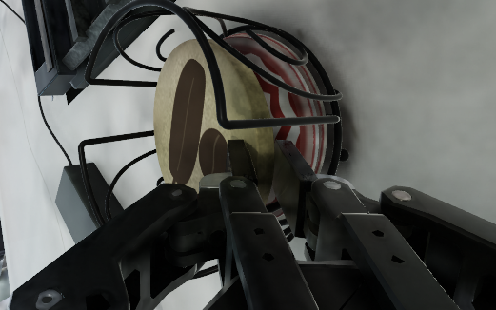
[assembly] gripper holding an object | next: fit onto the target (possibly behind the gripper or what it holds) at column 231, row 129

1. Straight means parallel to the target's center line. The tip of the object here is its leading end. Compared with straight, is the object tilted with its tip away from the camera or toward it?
It's tilted with its tip toward the camera.
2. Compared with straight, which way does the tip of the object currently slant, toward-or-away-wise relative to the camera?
Toward the camera
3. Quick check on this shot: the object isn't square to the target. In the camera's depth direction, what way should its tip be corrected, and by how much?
Away from the camera, 11°
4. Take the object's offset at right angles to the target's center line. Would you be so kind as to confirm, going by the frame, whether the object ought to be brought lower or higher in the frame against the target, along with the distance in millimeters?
Higher, 1.4 mm
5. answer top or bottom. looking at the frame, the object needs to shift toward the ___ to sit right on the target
top
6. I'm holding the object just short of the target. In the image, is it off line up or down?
down
